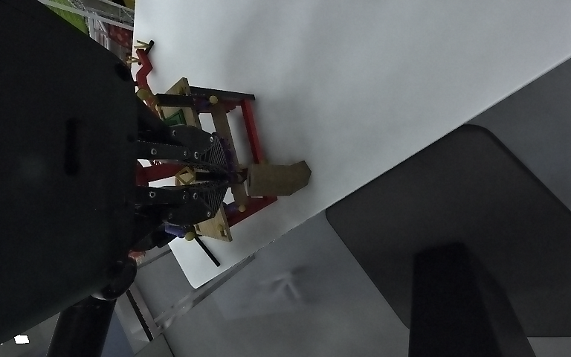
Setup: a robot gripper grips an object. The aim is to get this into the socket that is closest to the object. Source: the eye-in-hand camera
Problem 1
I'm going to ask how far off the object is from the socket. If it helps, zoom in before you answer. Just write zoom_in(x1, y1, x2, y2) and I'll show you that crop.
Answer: zoom_in(190, 120, 290, 220)
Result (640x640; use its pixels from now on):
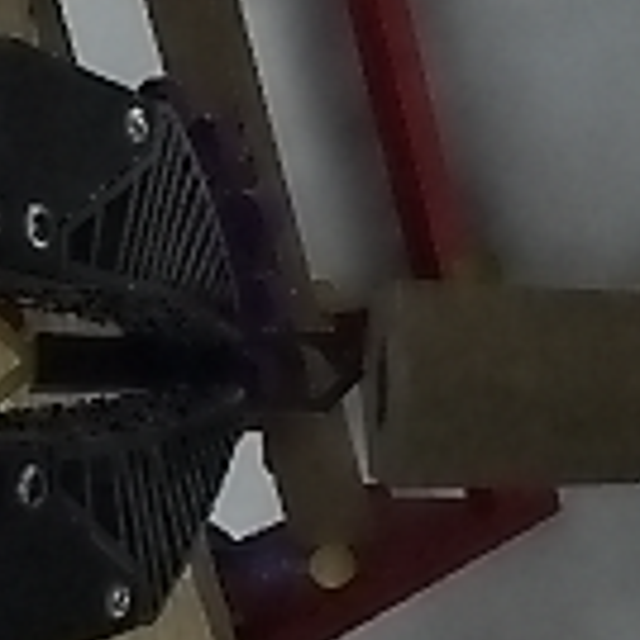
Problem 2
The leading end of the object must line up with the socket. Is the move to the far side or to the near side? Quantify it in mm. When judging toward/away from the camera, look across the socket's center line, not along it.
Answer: Can't tell exactly from this view: somewhere between 16.0 mm to the near side and 2.0 mm to the far side. A closer look or another angle would help.
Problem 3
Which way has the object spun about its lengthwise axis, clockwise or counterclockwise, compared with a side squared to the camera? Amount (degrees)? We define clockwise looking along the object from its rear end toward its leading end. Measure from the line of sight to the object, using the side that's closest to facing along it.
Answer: Can't tell exactly from this view: probably between 10° clockwise and 18° counterclockwise. I'd look again from closer, or from another side.
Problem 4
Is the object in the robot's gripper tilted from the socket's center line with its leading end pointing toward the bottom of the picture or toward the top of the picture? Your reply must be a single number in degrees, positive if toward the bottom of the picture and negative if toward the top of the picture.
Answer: 1
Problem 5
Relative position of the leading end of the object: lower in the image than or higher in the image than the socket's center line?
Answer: Higher
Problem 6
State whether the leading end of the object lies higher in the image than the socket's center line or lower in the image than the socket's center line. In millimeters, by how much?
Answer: Higher, 1.7 mm
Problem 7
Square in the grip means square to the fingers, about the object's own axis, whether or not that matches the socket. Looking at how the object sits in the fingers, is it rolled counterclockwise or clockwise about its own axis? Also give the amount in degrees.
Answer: Hard to tell from this view: somewhere between 1° clockwise and 28° counterclockwise. A closer look or another angle would help.
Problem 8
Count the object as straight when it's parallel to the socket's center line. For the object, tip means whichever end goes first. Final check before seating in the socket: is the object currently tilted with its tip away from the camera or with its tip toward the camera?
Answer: It is tilted with its tip 9° away from the camera.
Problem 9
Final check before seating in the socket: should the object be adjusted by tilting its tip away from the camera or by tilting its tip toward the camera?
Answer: It should be adjusted by tilting its tip 9° toward the camera.
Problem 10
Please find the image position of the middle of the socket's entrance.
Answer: (381, 383)
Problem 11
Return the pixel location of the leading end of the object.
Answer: (363, 374)
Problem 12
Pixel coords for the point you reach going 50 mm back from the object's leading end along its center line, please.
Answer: (74, 364)
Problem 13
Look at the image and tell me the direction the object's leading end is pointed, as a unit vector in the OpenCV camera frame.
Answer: [0.85, 0.03, 0.53]
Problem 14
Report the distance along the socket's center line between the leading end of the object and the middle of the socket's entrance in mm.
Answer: 3.2 mm
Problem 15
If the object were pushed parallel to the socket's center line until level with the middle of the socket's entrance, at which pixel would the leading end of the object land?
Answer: (380, 374)
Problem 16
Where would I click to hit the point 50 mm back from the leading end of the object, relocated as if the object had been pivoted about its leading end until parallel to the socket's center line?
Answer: (71, 369)
